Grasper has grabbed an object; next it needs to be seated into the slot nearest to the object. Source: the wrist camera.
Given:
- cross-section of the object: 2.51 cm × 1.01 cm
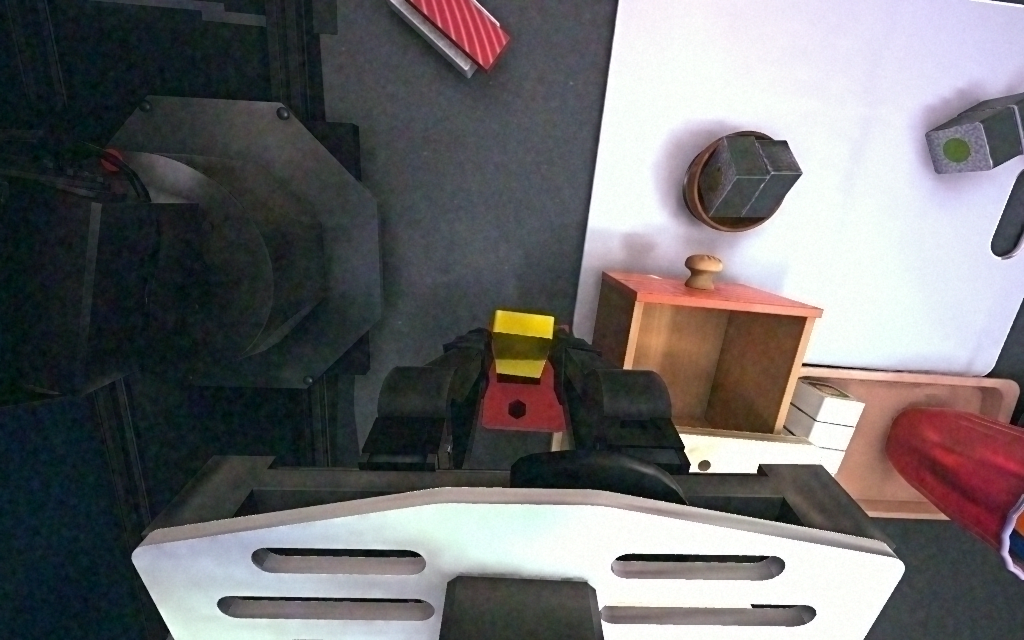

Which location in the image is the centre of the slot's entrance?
(518, 373)
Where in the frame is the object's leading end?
(518, 367)
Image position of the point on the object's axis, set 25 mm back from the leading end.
(520, 355)
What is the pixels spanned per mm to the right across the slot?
1.6
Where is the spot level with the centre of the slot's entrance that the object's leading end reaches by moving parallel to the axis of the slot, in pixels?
(518, 374)
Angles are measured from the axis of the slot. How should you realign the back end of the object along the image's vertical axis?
Tilt it down
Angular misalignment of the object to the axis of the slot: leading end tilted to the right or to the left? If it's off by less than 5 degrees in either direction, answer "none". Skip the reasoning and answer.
none
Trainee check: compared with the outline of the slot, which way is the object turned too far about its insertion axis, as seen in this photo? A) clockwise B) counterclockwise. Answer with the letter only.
A
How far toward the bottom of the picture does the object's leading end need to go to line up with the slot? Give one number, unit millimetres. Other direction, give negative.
-0.3
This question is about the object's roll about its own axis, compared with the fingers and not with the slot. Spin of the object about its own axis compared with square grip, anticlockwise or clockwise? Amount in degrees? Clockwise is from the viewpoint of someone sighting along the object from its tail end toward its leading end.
clockwise, 5 degrees
